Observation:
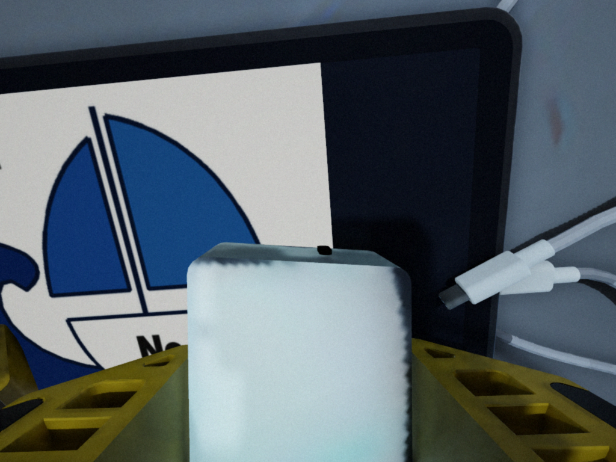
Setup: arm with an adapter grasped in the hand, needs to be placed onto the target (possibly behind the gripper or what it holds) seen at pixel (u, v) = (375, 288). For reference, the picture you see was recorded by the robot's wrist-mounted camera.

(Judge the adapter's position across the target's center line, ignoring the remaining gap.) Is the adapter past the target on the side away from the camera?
Yes

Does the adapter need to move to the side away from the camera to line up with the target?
No

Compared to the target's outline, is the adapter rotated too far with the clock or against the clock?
with

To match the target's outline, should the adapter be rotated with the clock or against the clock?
against

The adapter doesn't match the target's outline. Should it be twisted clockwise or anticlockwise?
anticlockwise

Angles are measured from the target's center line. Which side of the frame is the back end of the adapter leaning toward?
Right

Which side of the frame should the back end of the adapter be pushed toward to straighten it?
Left

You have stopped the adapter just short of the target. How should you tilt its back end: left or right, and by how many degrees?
Left, 6°

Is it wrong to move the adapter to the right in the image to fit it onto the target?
No

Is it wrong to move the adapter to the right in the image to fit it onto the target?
No

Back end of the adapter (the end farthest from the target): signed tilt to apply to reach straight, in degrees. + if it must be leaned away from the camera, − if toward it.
11°

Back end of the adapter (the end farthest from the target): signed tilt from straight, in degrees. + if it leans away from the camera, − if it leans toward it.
-11°
